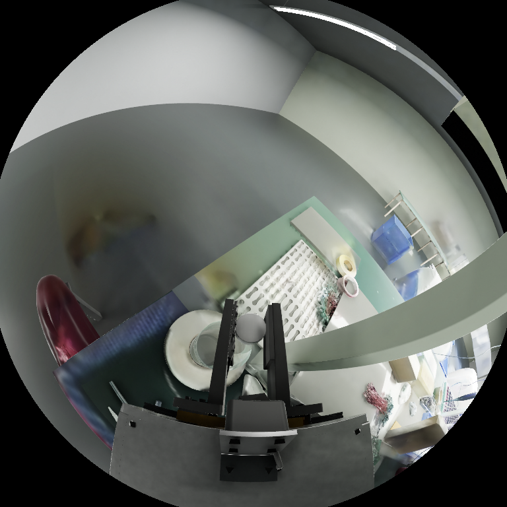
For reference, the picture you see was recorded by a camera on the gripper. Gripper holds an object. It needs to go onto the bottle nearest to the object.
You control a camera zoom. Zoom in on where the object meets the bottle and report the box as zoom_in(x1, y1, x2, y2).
zoom_in(200, 290, 300, 390)
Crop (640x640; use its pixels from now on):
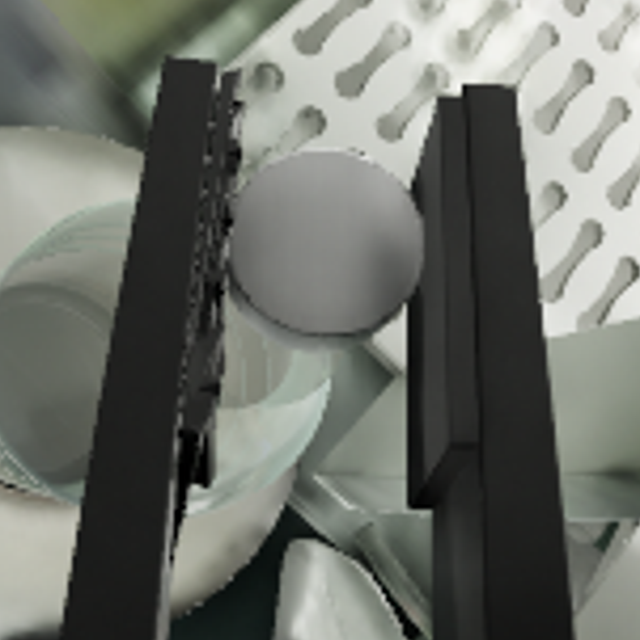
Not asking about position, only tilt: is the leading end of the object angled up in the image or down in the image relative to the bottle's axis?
Down
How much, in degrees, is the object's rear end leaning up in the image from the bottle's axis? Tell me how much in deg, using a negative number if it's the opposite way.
+9
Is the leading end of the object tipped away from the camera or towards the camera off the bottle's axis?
Away
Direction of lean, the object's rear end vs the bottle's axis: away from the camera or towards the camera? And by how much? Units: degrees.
Towards, 14 degrees
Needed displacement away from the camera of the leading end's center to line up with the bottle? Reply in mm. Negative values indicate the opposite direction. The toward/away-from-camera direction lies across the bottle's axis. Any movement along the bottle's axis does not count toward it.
-7
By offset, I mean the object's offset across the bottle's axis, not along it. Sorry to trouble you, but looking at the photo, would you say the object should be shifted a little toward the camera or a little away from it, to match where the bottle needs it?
toward
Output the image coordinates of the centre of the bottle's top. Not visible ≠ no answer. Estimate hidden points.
[269, 328]
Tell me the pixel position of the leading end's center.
[316, 264]
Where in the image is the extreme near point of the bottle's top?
[194, 353]
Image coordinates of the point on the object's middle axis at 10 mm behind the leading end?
[323, 247]
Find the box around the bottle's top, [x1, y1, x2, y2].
[190, 251, 345, 406]
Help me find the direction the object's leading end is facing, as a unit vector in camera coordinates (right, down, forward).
[-0.11, 0.60, 0.79]
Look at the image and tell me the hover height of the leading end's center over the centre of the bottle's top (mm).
7 mm
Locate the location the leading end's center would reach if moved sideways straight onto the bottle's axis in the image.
[288, 323]
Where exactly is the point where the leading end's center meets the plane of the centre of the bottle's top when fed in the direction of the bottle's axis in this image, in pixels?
[297, 271]
